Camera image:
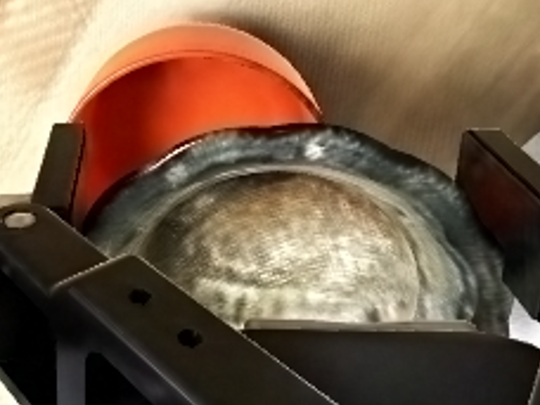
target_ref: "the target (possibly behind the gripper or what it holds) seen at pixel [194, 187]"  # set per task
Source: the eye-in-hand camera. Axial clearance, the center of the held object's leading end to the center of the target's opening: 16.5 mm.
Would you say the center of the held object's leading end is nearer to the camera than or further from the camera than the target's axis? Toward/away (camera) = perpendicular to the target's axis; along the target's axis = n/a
Further
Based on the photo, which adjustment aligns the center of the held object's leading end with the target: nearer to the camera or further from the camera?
Nearer
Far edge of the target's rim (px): (204,303)
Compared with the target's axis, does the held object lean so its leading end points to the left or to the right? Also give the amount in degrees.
Left, 0.4°
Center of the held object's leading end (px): (267,253)
